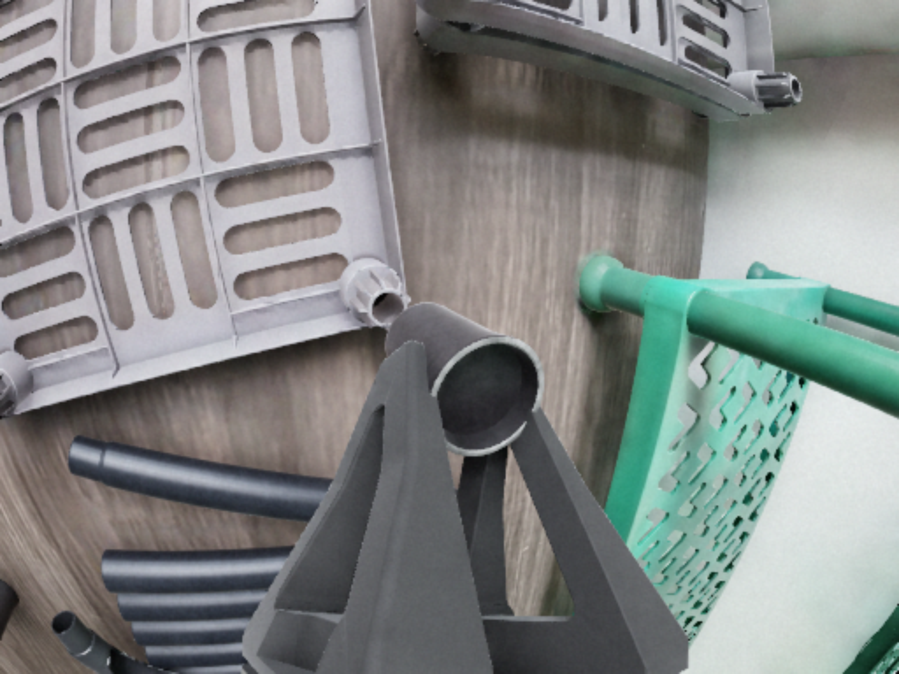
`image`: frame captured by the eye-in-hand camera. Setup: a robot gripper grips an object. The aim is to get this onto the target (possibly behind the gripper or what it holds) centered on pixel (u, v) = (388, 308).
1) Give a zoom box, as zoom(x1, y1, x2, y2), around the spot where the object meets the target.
zoom(310, 240, 520, 450)
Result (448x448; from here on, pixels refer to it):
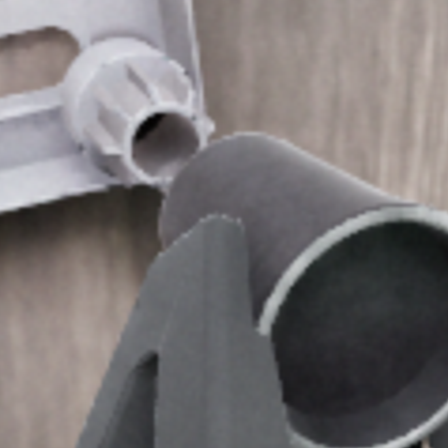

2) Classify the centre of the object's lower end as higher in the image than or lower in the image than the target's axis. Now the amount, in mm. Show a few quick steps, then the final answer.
Leading end at (238, 213), target at (166, 145)
Gap along the axis ≈ 31.7 mm
Pushed straight on, it lands at (179, 156)
Its miss has a component of 11.4 px toward the bottom of the picture
Scale that way ≈ 5.98 px/mm
Offset = 11.4 / 5.98 = 1.9 mm
So: lower, 1.9 mm

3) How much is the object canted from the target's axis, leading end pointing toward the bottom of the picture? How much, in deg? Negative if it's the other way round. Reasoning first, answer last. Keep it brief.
Leading end at (238, 213)
30 mm back along its center line: (339, 302)
If it were straight, that would be at (327, 297)
The difference has a component of 7.0 px toward the bottom of the picture
At about 8.73 px/mm, that's 7.0 / 8.73 = 0.8 mm
Its rear end leans asin(0.8 / 30) = 2° that way, so its leading end points toward the top of the picture
So: -2

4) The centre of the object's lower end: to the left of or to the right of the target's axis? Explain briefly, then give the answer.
Leading end at (238, 213), target at (166, 145)
Gap along the axis ≈ 31.7 mm
Pushed straight on, it lands at (179, 156)
Its miss has a component of 12.1 px to the right
Scale that way ≈ 6.01 px/mm
Offset = 12.1 / 6.01 = 2.0 mm
So: right
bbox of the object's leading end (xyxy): [156, 130, 316, 292]
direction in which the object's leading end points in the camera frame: [-0.41, -0.31, 0.86]
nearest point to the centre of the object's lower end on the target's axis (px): (223, 201)
